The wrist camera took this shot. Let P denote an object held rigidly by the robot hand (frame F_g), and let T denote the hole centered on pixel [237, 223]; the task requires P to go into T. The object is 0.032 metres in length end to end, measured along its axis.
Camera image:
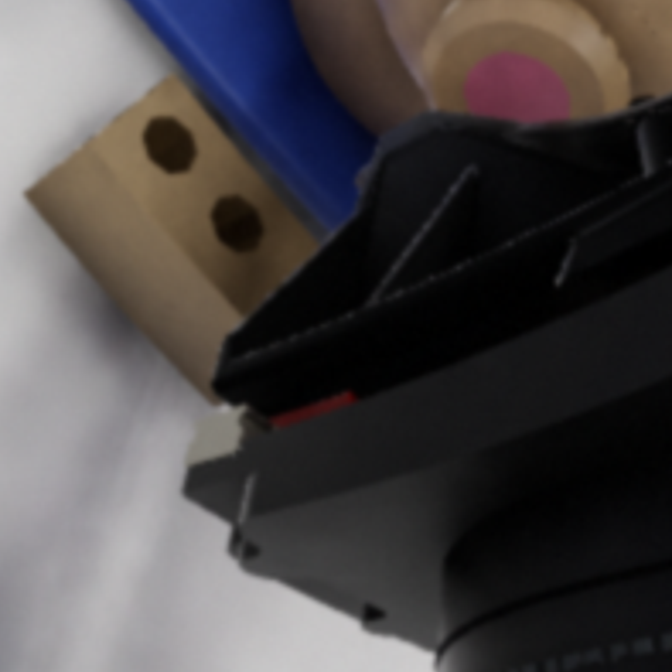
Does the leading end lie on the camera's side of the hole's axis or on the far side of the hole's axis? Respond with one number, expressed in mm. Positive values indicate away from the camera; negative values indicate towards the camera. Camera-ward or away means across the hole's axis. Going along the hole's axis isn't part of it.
14
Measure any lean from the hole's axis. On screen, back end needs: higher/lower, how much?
Higher, 11°
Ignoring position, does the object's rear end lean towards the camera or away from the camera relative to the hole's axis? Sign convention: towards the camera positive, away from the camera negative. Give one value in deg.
6
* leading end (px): (358, 181)
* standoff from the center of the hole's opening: 25 mm
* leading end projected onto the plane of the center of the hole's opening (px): (288, 218)
